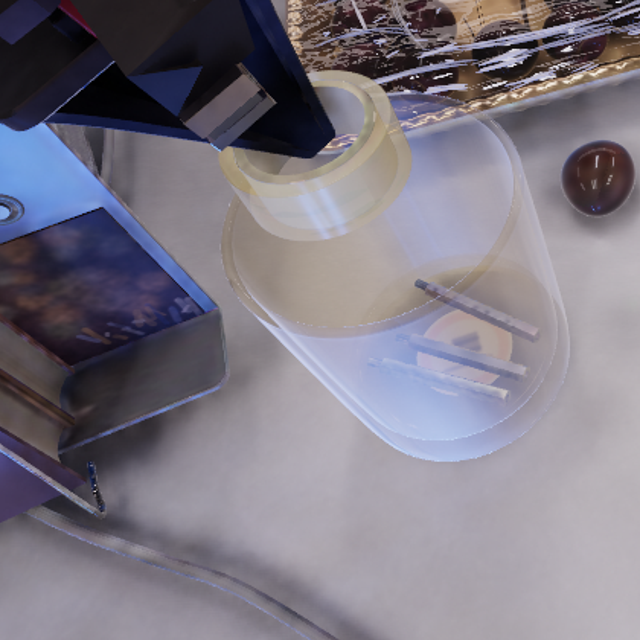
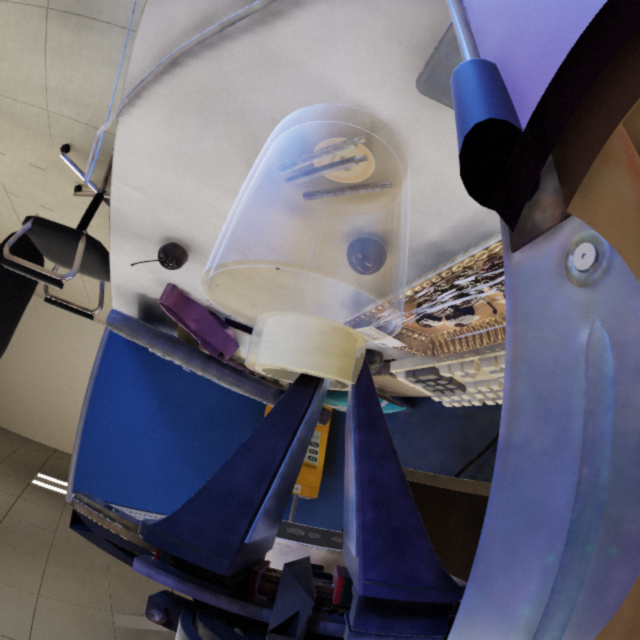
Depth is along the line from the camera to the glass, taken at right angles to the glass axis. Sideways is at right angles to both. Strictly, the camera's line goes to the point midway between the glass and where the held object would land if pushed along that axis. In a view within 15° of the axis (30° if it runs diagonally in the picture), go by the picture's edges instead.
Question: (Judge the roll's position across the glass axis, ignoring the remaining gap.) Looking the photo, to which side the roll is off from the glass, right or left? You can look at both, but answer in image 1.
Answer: Left
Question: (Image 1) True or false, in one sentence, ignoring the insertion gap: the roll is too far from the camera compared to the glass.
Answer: True, it is too far from the camera.
